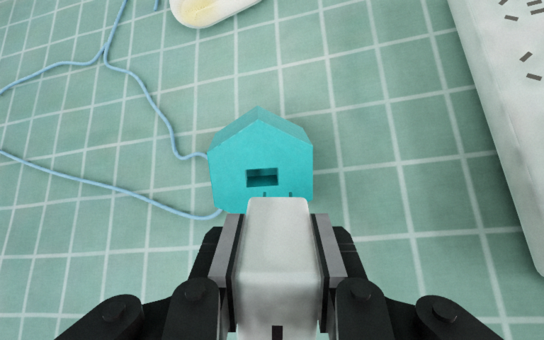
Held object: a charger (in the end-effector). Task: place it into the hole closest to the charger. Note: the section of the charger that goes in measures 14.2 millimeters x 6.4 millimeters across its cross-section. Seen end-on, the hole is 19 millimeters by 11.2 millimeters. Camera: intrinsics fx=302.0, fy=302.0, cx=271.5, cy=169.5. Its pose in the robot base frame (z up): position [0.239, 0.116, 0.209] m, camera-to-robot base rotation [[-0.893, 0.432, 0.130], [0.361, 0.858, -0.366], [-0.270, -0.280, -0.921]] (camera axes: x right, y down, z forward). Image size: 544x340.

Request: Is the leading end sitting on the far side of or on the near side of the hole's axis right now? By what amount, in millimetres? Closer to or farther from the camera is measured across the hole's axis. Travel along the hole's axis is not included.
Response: 1 mm to the far side

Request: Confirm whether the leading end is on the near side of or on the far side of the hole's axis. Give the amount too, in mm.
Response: 1 mm to the far side

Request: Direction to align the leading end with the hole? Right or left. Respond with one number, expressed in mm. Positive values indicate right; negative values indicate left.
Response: -7

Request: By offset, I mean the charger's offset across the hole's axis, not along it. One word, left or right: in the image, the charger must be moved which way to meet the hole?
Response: left

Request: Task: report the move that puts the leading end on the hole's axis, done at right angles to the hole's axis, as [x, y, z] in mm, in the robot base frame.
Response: [6.3, -2.4, 2.3]

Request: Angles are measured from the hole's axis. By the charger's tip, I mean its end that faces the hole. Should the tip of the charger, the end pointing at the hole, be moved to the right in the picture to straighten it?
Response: No

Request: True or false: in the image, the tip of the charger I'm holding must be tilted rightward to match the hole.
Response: False

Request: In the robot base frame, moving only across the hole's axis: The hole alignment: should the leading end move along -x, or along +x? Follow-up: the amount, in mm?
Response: 6 mm +x

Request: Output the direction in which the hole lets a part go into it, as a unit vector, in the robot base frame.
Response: [0.00, -0.69, -0.73]

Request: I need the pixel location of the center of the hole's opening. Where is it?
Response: (262, 177)

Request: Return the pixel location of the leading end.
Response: (277, 197)

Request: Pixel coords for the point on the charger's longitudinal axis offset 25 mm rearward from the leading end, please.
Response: (277, 225)

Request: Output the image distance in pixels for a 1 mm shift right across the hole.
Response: 1.8

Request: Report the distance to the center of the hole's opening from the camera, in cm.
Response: 17.2 cm

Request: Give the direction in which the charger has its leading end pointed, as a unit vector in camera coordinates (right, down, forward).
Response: [0.02, -0.39, 0.92]

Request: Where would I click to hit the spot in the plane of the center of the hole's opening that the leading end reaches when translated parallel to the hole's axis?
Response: (274, 177)

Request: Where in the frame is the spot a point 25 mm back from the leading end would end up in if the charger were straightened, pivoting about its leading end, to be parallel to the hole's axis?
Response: (281, 225)
